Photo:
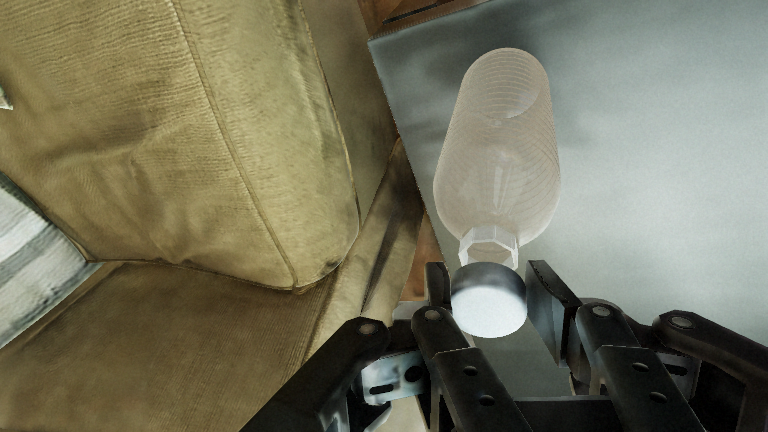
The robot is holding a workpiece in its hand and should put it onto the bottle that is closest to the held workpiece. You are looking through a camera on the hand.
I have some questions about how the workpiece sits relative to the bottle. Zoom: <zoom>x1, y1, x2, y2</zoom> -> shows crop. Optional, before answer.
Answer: <zoom>430, 220, 540, 330</zoom>
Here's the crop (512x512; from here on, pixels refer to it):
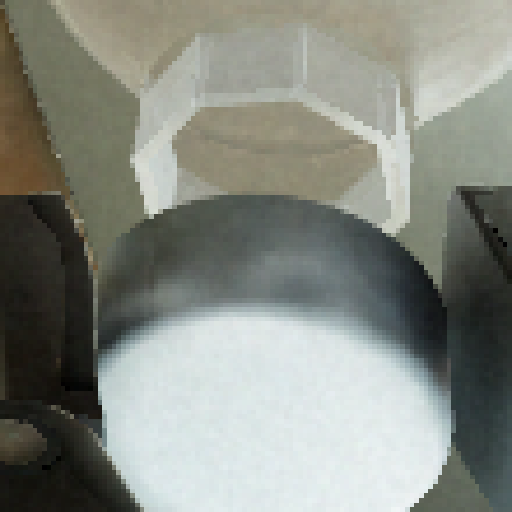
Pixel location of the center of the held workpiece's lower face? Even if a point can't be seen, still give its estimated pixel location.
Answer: [262, 320]
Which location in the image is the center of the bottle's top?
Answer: [269, 189]
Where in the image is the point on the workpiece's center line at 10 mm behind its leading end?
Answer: [257, 409]
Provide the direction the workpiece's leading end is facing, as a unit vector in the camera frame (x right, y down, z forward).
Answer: [0.22, -0.59, 0.78]
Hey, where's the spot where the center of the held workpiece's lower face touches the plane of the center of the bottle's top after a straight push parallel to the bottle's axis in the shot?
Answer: [270, 213]
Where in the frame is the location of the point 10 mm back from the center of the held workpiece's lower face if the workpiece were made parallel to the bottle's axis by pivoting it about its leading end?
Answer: [255, 410]
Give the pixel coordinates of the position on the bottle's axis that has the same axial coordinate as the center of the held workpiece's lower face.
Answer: [261, 297]
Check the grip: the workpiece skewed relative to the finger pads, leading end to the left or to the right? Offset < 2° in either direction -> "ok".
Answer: Right
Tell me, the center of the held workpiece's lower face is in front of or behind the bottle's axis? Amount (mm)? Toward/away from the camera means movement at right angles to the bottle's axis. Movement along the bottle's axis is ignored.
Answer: Behind, 2.8 mm
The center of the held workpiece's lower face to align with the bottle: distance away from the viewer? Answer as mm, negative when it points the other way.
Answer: -2.8
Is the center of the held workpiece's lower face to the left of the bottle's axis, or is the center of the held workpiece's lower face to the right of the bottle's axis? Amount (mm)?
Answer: Right, 0.2 mm
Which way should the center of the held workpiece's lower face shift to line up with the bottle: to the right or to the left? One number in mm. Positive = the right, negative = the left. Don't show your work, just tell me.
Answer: -0.2
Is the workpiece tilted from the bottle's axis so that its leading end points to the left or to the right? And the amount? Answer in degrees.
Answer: Left, 1°
